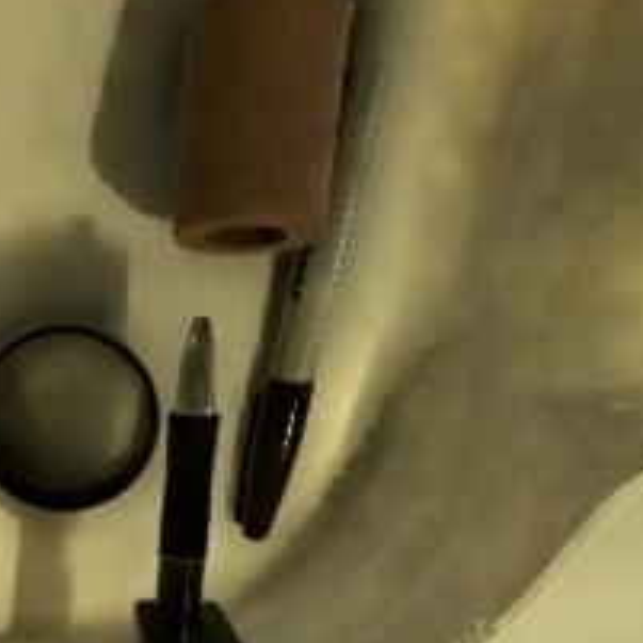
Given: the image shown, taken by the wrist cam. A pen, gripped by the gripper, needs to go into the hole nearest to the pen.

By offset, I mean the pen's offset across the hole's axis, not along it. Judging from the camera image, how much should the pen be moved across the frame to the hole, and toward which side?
7.6 mm toward the right
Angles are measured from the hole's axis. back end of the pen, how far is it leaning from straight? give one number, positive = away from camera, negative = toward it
+8°
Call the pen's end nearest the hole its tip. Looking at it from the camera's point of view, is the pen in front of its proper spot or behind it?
front
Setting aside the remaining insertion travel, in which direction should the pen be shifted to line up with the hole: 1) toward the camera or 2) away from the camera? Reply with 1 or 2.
2
